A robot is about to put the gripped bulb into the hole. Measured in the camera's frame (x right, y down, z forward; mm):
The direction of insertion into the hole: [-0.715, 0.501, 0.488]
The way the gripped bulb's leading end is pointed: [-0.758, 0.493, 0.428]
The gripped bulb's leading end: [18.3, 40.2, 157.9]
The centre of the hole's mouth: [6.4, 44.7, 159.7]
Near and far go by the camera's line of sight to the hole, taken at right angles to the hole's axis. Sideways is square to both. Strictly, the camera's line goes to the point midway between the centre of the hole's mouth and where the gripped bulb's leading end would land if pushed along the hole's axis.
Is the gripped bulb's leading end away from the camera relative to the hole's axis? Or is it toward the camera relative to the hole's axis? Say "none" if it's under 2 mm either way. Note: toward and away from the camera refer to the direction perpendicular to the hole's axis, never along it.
away
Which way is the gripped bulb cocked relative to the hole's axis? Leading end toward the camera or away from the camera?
toward
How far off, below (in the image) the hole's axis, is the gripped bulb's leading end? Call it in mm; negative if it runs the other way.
1.7
